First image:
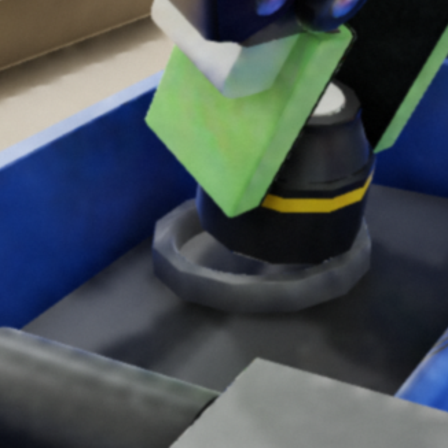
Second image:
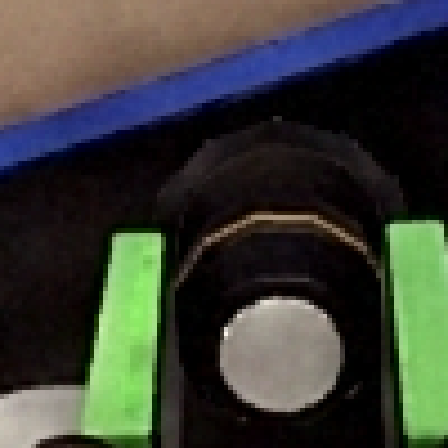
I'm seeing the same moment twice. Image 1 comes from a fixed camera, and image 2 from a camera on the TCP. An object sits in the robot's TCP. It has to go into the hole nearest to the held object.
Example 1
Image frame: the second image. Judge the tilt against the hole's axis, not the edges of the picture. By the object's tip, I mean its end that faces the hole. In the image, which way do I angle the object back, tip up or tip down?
Tip down
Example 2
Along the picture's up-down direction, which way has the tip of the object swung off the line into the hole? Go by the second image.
Upward
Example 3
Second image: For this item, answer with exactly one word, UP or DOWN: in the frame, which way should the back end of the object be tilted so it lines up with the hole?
UP
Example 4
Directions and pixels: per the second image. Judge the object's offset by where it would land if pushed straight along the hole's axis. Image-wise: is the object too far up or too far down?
Too far down
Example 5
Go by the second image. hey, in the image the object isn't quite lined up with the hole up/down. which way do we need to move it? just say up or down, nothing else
up
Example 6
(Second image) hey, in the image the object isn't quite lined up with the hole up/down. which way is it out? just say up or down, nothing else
down
